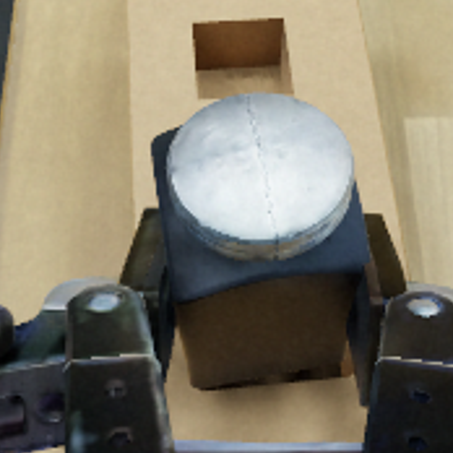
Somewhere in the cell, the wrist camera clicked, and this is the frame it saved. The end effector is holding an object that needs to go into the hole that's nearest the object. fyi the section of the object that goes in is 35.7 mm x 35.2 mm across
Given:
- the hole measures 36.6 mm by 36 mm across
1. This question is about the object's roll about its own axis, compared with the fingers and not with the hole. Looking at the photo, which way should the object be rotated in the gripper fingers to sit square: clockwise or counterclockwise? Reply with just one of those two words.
clockwise

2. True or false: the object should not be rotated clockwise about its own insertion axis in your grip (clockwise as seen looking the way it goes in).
False

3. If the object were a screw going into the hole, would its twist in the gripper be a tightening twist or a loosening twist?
It would be a loosening twist of 12 degrees.

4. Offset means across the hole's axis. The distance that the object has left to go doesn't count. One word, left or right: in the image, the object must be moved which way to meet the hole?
right

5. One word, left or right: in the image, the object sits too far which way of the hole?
left

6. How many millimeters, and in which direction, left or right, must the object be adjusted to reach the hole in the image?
3.0 mm, right

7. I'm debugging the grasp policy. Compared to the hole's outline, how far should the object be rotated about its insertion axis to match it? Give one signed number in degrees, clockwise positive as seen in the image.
5°

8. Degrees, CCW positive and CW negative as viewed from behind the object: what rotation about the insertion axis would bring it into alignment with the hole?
-5°

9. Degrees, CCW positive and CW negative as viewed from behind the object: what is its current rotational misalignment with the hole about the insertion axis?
5°
